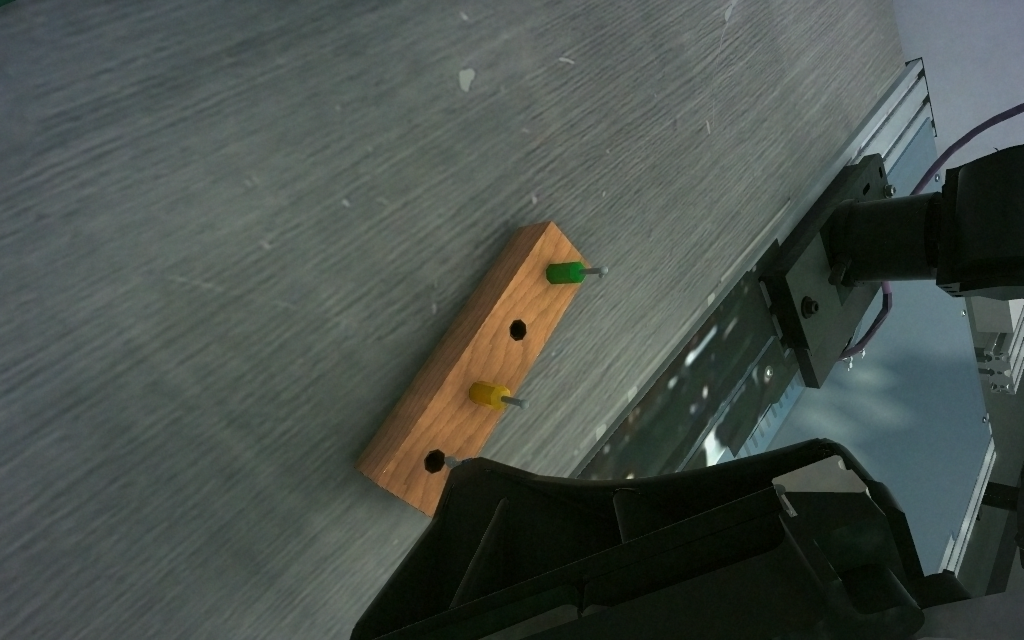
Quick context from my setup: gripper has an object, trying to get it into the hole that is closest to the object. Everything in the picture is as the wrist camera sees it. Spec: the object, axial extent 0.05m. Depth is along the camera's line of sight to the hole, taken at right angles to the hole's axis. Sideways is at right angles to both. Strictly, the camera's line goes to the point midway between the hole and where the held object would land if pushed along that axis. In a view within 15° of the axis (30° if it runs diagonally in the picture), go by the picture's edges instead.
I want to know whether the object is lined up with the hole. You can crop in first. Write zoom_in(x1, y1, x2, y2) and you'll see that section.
zoom_in(390, 400, 490, 500)
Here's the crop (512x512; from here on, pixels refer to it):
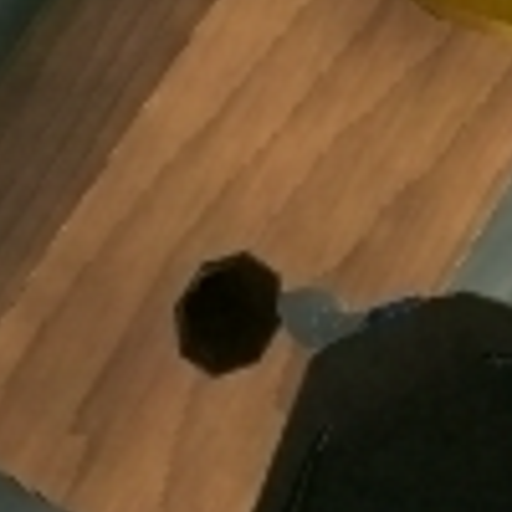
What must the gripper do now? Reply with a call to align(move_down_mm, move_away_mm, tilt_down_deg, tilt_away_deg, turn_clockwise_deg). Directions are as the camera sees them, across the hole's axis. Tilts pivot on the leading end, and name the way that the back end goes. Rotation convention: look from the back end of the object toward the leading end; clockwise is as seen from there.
align(2.6, -0.5, -1, 1, 0)
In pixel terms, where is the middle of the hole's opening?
(229, 314)
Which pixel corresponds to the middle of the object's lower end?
(285, 301)
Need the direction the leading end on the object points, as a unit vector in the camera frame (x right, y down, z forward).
[-0.57, -0.03, 0.82]
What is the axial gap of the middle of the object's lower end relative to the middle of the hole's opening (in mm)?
5 mm
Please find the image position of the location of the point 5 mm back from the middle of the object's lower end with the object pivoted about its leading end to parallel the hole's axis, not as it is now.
(318, 318)
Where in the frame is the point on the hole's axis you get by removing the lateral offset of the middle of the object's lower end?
(263, 332)
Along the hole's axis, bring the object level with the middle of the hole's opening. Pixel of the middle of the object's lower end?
(251, 284)
